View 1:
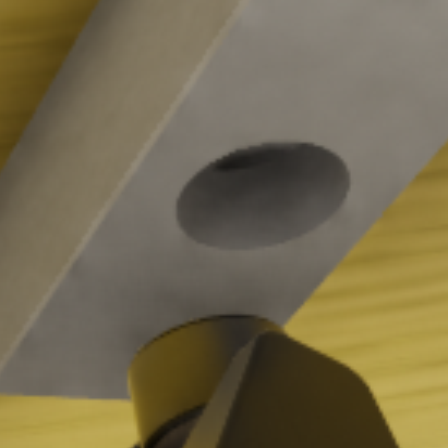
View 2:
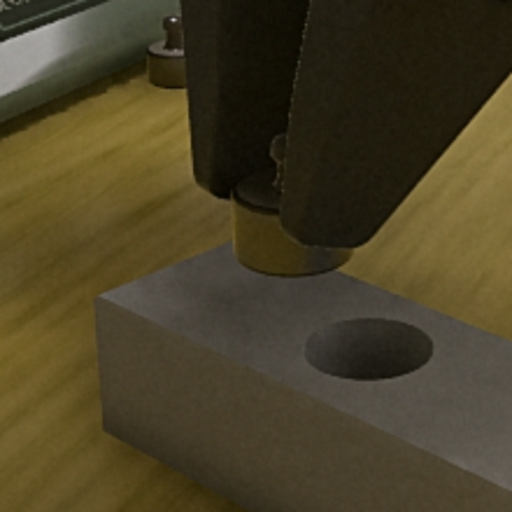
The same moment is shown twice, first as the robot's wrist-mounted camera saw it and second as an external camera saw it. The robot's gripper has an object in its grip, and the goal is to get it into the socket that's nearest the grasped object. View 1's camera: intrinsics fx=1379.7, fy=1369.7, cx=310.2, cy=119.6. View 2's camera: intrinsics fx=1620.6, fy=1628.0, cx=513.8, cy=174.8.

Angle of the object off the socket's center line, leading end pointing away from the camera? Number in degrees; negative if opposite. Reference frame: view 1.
+0.1

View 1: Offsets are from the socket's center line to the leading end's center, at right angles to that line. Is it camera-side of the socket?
No.

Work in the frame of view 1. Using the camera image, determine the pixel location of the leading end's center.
(208, 356)

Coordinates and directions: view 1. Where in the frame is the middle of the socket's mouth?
(263, 198)

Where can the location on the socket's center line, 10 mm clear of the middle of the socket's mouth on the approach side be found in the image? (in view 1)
(289, 295)

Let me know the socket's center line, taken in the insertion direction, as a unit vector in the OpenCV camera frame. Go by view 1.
[-0.23, -0.76, 0.61]

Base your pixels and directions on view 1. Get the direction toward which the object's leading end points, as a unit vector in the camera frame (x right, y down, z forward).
[-0.24, -0.76, 0.61]

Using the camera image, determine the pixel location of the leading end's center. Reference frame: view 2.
(294, 252)

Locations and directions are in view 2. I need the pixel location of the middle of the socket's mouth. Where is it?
(368, 348)

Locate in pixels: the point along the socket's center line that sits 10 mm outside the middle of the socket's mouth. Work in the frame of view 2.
(368, 271)

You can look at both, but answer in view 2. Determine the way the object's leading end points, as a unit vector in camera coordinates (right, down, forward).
[-0.03, 0.92, 0.39]

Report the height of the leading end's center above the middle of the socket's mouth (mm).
8.1 mm

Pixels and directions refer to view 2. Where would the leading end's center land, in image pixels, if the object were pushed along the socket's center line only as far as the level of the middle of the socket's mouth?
(296, 312)

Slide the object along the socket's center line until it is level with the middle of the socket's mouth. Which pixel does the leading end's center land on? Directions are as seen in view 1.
(192, 280)

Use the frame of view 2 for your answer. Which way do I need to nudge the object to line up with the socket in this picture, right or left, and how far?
Right, 8.6 mm
